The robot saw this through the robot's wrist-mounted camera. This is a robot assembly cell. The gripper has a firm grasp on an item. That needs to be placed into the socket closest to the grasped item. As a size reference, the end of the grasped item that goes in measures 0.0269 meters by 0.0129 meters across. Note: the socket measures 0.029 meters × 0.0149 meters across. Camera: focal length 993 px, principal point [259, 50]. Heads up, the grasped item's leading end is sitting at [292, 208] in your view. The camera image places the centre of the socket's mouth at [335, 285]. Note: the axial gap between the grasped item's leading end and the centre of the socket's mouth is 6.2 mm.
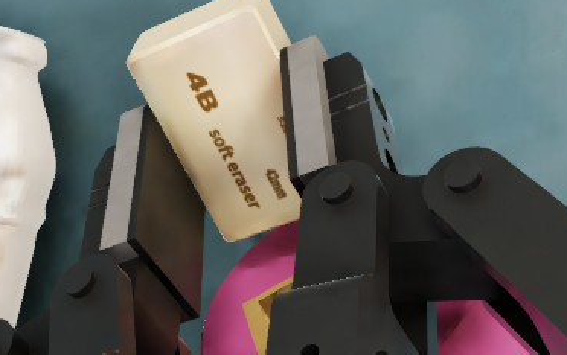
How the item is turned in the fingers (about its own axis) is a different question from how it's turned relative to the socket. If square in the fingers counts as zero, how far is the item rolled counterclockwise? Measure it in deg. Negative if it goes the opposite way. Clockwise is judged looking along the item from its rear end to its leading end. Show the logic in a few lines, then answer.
Across its leading end, its midline runs from [232, 231] to [353, 185]
Square in the fingers, that would run from [232, 231] to [353, 185]
So it's rolled about 0°
Answer: 0
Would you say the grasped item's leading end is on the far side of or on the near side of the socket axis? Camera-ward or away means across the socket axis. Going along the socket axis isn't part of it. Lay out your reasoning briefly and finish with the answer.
Leading end at [292, 208], socket at [335, 285]
Gap along the axis ≈ 6.2 mm
Pushed straight in, it lands at [305, 232]
Its miss has a component of 61.2 px to the far side
Scale that way ≈ 3.06 px/mm
Offset = 61.2 / 3.06 = 20.0 mm
Answer: far side
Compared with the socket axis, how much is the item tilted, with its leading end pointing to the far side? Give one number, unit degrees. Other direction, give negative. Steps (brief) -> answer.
If it were straight, the item would be seen about 58° from end-on
It's seen about 63° from end-on
Its rear end leans 63 - 58 = 5° to the far side, so its leading end points to the near side
Answer: -5
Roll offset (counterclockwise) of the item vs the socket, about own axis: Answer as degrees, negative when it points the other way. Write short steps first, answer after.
Across its leading end, its midline runs from [232, 231] to [353, 185]
Matched to the socket, that would run from [232, 240] to [351, 177]
So it's rolled about 16° clockwise
Answer: -16
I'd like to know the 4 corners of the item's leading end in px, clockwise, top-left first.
[236, 214], [353, 169], [353, 202], [228, 249]
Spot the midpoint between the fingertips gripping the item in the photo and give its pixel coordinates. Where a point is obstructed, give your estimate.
[241, 130]
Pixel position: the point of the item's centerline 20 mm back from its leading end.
[246, 126]
